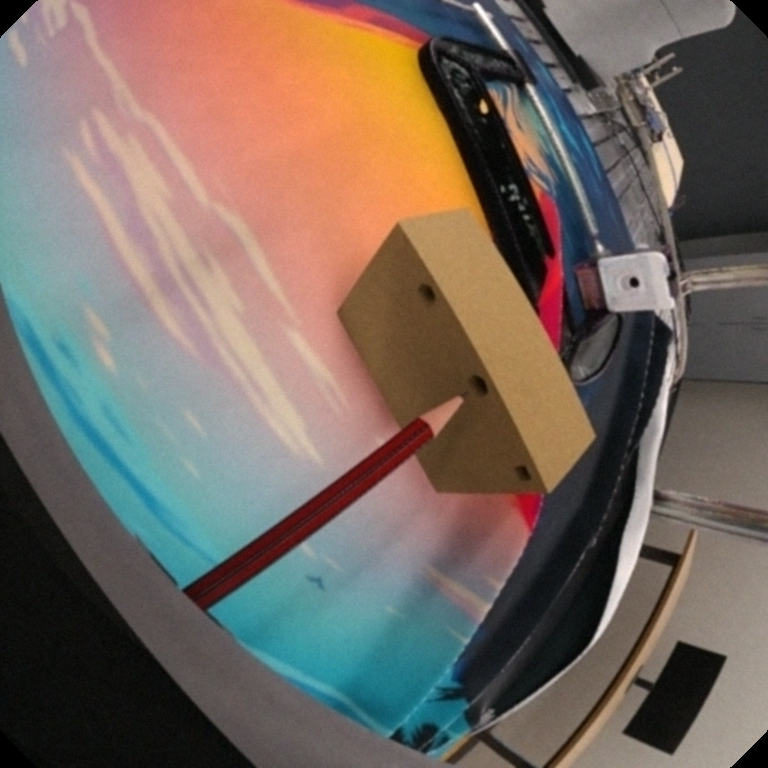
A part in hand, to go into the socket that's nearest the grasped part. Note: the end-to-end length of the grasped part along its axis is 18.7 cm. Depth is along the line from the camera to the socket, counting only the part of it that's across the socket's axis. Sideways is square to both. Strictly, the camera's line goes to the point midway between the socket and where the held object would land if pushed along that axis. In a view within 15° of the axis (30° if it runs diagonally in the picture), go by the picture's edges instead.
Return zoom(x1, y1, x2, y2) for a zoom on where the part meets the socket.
zoom(370, 330, 510, 470)
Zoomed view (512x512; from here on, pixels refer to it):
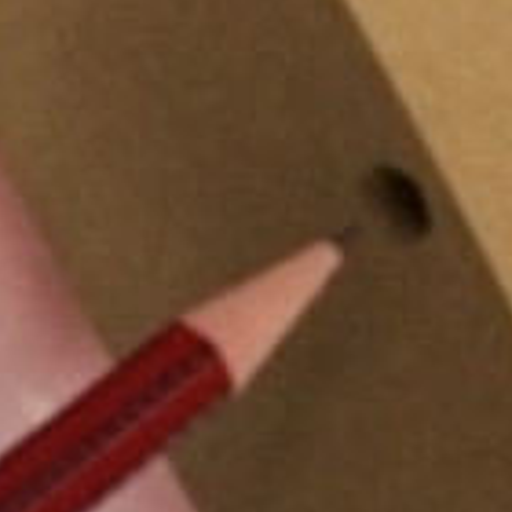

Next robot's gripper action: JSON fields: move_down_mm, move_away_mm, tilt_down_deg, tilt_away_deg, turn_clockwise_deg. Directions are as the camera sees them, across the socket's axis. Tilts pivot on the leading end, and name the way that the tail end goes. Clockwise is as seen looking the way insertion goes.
{"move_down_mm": 0.1, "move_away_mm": 2.2, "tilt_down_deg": -5, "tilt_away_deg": 0, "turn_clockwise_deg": 0}
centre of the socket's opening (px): (394, 205)
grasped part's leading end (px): (362, 225)
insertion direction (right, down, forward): [0.78, -0.42, 0.46]
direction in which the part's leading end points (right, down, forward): [0.73, -0.50, 0.46]

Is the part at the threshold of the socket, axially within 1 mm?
no
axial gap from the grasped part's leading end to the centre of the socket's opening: 5.7 mm
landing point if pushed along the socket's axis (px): (408, 194)
